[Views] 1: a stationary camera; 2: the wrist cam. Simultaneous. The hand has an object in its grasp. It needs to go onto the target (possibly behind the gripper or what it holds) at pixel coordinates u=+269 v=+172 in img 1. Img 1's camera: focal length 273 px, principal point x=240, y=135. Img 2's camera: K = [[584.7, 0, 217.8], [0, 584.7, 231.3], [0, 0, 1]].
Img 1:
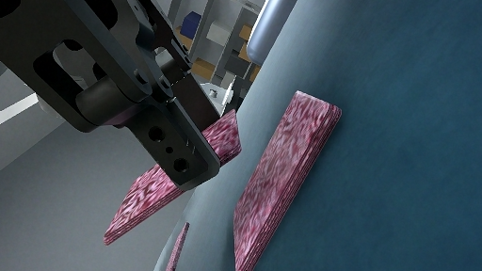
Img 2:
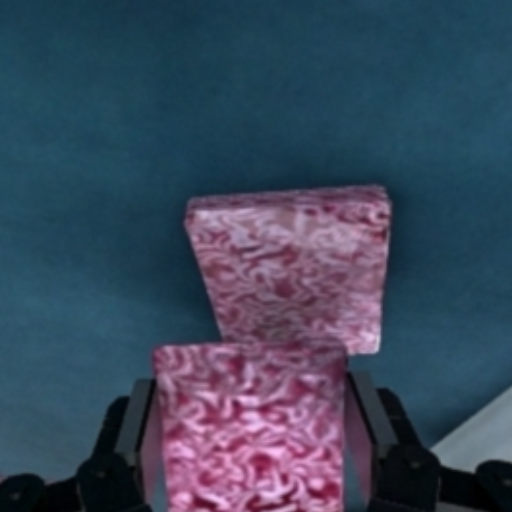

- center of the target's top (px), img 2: x=295, y=294

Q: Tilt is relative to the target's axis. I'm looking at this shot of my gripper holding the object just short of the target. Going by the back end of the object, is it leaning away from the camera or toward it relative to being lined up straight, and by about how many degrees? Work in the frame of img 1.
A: Toward the camera, 17°
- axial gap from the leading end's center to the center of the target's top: 4.32 cm
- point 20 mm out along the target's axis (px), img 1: x=235, y=157
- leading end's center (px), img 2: x=255, y=453
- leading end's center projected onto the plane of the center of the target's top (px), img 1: x=244, y=201
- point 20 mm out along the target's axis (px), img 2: x=296, y=348

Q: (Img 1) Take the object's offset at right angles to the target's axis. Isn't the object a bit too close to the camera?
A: No

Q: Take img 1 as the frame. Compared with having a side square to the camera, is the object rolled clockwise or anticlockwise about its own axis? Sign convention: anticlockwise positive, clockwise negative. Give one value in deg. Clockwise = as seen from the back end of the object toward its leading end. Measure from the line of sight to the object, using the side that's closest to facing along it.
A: -25

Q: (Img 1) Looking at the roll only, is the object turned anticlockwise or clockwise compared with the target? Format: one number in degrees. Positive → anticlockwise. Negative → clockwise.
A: -4

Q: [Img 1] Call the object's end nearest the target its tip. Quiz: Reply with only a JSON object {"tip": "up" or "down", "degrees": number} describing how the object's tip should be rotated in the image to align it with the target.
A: {"tip": "up", "degrees": 23}

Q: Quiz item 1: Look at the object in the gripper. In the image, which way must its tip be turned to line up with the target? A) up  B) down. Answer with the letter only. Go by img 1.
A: A
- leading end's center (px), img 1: x=177, y=173
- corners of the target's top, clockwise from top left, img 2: x=181, y=211, x=395, y=198, x=379, y=355, x=227, y=358
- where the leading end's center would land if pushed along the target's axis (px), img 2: x=257, y=336
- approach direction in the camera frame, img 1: [0.90, 0.41, 0.15]
